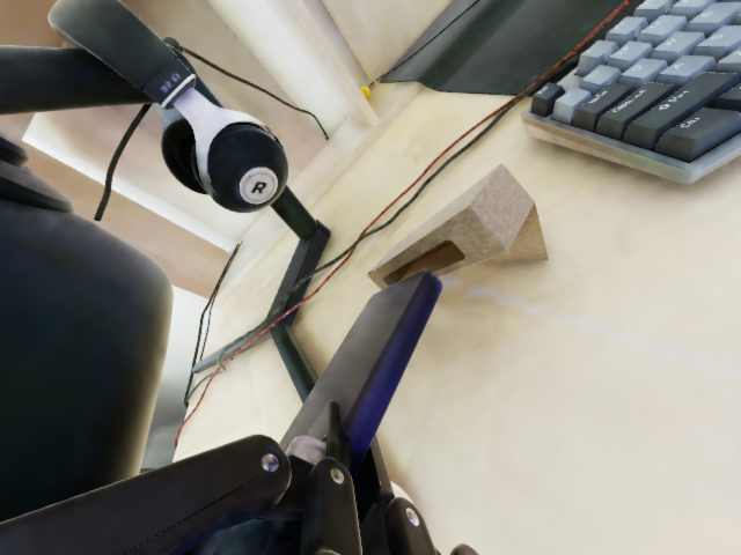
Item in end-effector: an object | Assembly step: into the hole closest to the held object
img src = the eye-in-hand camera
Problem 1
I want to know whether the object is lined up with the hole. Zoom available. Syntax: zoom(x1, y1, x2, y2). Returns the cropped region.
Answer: zoom(230, 180, 490, 440)
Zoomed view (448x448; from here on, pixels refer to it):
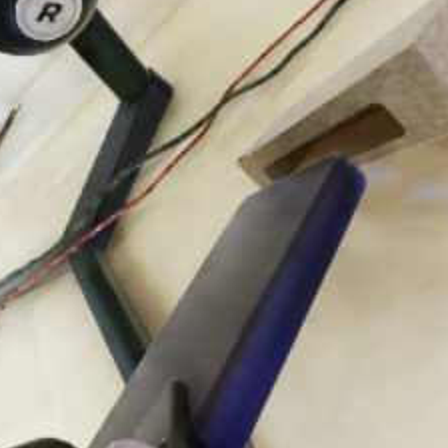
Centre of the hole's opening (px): (316, 154)
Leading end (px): (295, 184)
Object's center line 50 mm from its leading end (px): (229, 300)
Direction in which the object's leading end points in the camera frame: [0.50, -0.77, 0.40]
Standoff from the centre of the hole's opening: 16 mm
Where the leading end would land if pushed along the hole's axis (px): (316, 157)
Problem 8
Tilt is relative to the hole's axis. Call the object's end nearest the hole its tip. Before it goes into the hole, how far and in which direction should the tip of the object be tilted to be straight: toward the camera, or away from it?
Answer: 3° away from the camera
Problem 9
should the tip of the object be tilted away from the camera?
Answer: yes
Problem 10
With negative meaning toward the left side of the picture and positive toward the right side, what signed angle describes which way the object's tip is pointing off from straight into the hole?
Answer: -8°
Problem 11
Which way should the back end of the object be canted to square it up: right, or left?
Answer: It should be canted left.
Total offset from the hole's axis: 2 mm
